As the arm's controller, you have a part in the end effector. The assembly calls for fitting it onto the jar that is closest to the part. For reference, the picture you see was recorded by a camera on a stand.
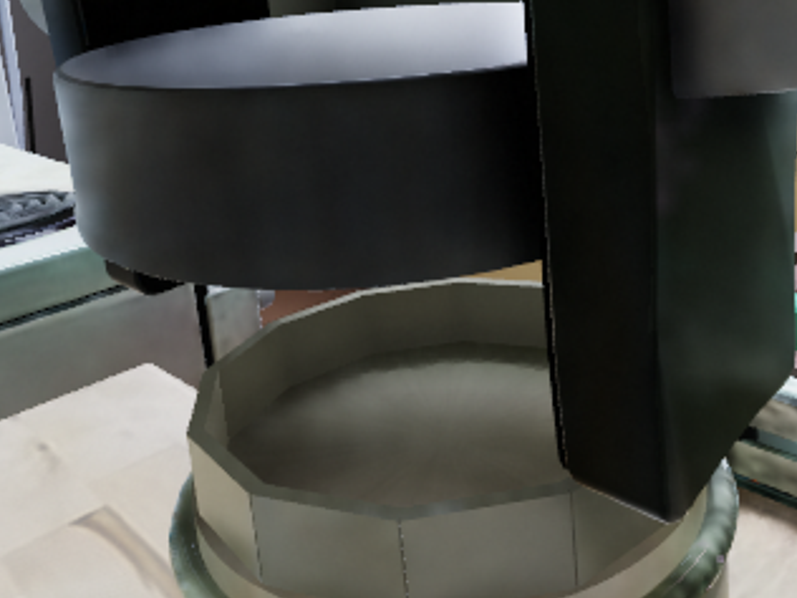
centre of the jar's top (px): (437, 364)
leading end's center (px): (381, 174)
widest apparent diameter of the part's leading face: 603 px
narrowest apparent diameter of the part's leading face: 172 px
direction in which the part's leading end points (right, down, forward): [0.07, 0.97, 0.24]
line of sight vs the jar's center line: 64°
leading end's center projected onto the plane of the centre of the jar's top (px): (401, 358)

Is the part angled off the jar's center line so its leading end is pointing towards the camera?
no

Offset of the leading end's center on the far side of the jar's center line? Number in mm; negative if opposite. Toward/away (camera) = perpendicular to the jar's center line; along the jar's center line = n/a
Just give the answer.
2

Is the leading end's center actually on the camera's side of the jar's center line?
no

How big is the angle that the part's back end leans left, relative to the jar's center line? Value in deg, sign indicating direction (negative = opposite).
-1

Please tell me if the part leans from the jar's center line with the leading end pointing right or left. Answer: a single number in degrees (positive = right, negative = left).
-1
